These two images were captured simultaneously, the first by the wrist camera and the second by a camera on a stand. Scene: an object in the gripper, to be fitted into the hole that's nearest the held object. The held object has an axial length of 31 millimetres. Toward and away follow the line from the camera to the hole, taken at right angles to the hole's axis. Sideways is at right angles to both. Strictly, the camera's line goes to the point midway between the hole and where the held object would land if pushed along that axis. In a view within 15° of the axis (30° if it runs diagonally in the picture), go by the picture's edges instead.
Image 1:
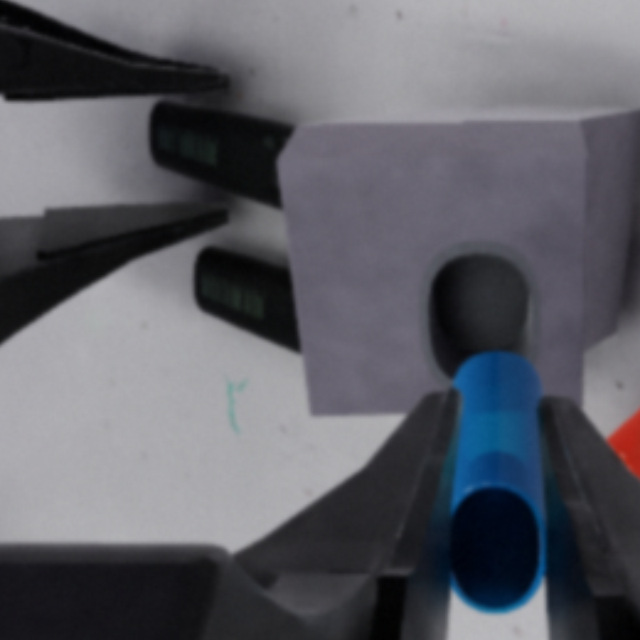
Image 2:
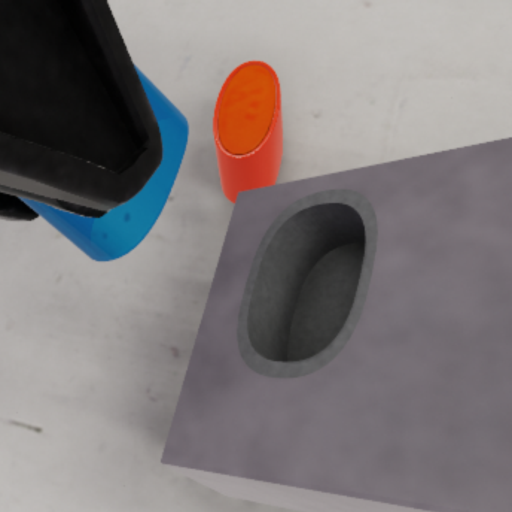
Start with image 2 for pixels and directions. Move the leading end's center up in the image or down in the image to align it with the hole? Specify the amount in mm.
6.7 mm up

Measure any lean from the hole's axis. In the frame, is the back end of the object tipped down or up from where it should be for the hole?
up

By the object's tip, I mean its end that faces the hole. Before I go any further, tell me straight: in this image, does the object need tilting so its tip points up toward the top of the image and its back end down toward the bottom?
Yes
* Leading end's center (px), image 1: (497, 415)
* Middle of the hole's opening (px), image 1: (480, 322)
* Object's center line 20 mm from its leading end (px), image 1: (495, 498)
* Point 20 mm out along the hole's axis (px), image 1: (478, 374)
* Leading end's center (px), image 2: (137, 185)
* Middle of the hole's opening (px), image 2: (304, 279)
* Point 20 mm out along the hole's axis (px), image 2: (243, 222)
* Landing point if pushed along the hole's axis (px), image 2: (279, 306)
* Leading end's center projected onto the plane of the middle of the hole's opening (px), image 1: (497, 299)

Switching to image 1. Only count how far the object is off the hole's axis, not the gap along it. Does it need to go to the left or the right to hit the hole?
left

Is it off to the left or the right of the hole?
right

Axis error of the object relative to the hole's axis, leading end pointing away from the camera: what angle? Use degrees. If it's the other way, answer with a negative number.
-2

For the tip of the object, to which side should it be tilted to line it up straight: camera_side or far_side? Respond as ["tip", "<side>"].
["tip", "far_side"]
